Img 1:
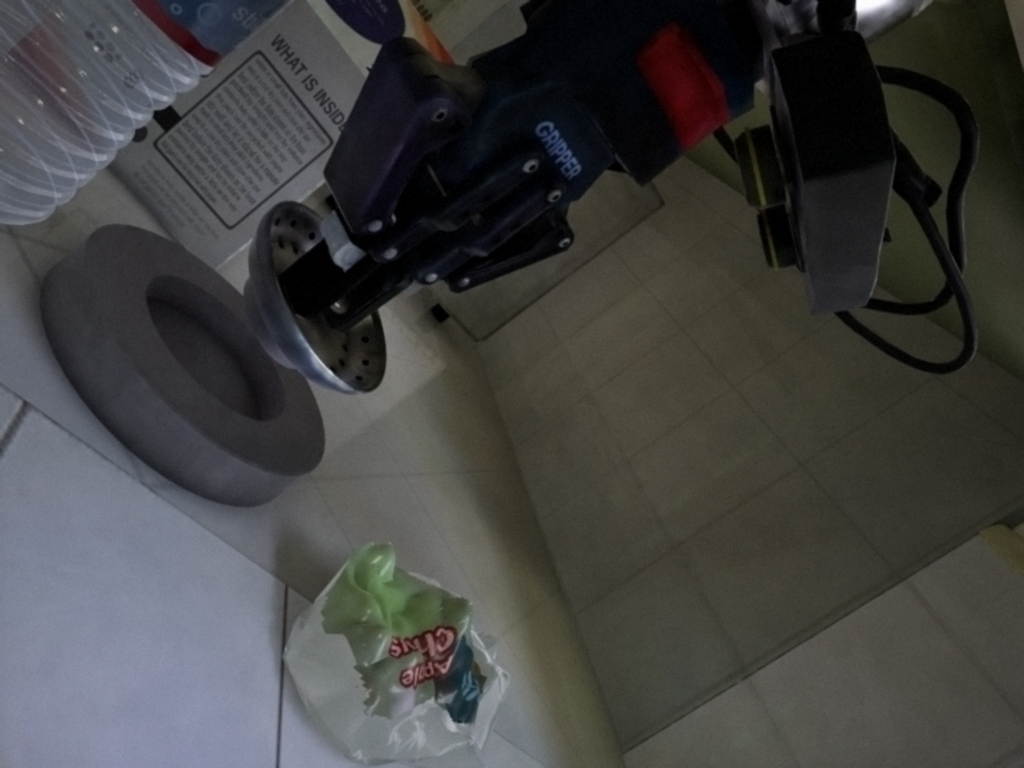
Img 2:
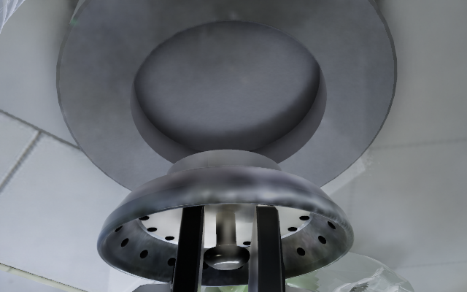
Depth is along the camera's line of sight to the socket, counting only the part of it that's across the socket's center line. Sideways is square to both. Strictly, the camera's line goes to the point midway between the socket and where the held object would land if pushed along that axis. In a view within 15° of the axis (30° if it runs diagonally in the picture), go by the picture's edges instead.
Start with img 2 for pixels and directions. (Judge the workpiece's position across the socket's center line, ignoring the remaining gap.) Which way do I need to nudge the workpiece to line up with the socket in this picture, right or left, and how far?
Right, 3 mm
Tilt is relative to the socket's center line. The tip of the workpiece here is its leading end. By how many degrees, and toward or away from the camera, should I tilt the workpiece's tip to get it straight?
16 degrees, away from the camera.
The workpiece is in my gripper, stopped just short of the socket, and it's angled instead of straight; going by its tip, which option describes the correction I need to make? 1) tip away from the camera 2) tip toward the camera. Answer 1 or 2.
1
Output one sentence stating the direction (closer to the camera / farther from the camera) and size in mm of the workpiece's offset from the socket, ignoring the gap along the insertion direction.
The workpiece is 8 mm farther from the camera.
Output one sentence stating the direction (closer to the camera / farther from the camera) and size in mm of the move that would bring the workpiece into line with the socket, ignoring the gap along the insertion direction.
Move it 8 mm closer to the camera.
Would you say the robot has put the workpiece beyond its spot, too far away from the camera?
Yes
